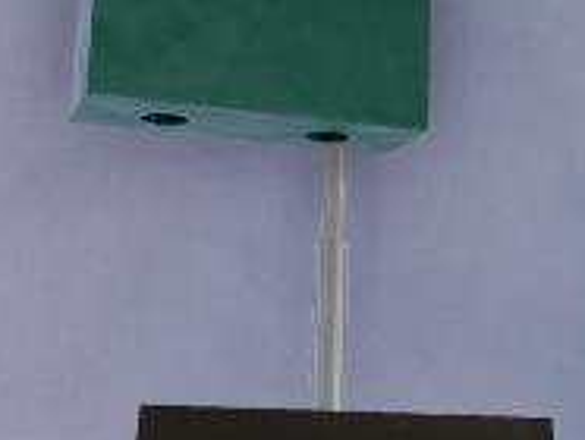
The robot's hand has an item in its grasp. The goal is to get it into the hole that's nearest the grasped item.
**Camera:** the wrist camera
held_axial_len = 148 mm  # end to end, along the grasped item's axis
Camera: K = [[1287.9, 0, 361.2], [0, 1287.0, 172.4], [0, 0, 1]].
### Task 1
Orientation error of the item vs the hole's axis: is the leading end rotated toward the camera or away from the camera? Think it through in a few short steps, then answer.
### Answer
If it were straight, the item would be seen about 77° from end-on
It's seen about 64° from end-on
Its back end leans 77 - 64 = 13° toward the camera, so its leading end points away from the camera
Final answer: Away
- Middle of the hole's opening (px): [327, 137]
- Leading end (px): [335, 146]
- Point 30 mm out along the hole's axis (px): [321, 341]
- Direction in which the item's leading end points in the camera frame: [0.02, -0.91, 0.42]
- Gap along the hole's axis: 1.0 mm
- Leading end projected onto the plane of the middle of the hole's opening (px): [335, 140]
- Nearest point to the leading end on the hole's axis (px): [326, 143]
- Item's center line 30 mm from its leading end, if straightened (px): [330, 349]
